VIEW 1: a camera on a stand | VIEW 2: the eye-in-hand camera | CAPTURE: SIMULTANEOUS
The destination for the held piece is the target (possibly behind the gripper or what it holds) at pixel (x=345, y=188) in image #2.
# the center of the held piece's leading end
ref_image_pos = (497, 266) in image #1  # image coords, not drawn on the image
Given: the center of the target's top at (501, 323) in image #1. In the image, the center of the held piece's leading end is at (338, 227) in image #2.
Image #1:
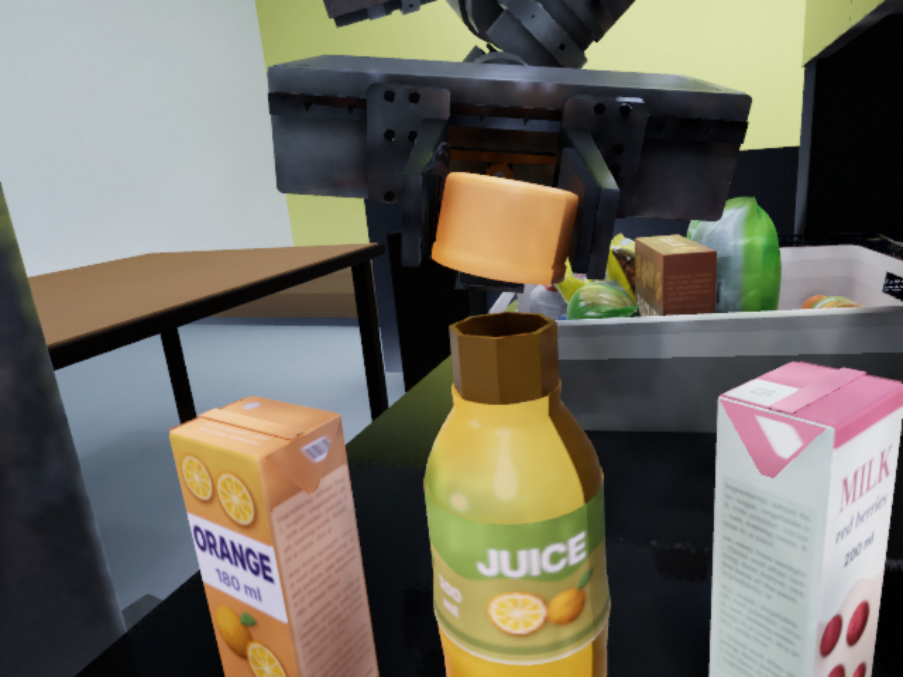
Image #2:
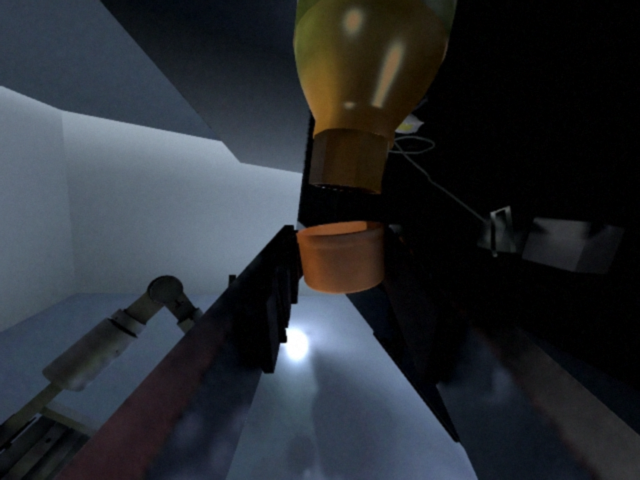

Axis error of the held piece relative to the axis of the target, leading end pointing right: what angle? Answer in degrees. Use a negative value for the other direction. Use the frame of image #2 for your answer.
-14

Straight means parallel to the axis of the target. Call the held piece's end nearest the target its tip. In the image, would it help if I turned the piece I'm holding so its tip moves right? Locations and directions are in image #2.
Yes

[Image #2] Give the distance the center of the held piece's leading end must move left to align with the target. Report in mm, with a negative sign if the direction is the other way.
0

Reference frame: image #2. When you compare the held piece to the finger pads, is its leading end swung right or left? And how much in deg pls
Left, 6°
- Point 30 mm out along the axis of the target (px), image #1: (492, 194)
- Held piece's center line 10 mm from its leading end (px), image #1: (505, 223)
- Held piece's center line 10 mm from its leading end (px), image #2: (341, 254)
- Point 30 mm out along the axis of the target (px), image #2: (332, 270)
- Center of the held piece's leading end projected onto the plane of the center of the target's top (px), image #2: (344, 188)
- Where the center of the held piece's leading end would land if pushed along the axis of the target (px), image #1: (501, 324)

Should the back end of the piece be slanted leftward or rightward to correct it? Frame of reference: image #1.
It should be slanted leftward.
